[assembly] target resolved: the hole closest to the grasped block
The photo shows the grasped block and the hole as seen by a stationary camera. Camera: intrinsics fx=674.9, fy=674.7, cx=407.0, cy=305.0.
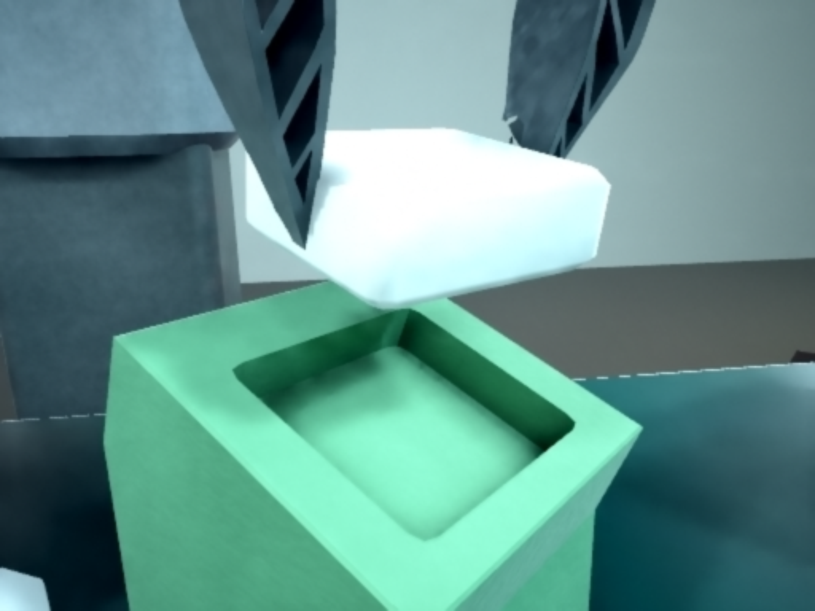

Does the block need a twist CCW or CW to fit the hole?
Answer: It needs a 14° twist CCW.

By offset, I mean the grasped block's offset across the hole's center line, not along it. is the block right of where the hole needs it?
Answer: no

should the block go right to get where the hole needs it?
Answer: yes

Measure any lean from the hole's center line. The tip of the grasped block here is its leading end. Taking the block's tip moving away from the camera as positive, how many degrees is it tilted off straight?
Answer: -4°

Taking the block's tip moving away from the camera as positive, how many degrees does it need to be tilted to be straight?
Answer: 4°

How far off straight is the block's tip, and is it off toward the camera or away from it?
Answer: 4°, toward the camera

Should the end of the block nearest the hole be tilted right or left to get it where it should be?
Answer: left

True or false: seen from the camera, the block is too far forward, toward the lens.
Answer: False

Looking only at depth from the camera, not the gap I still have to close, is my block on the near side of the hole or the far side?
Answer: It's on the far side.
